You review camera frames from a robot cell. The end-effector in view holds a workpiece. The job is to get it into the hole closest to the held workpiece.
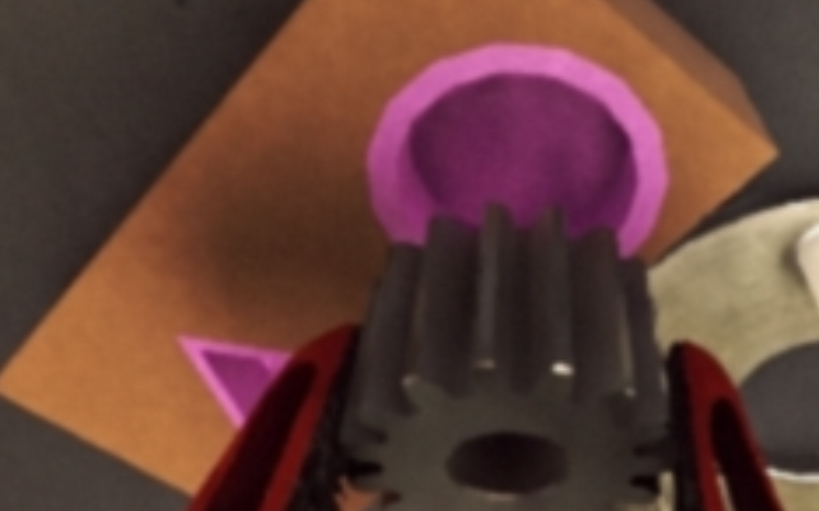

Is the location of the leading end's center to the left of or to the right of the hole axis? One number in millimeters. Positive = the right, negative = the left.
0
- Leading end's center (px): (513, 300)
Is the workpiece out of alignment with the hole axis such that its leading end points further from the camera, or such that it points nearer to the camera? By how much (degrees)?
Nearer, 11 degrees
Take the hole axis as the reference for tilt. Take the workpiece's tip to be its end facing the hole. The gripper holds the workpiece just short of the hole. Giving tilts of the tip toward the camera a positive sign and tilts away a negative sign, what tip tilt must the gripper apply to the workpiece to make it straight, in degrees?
-11°
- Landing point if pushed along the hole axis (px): (519, 181)
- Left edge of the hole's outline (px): (395, 176)
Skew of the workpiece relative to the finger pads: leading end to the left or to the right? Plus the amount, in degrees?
Left, 1 degree
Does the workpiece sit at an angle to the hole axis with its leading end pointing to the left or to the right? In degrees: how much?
Left, 1 degree
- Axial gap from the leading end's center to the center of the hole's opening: 33 mm
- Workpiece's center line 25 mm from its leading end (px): (509, 464)
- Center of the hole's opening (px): (517, 181)
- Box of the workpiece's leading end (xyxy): [374, 200, 653, 383]
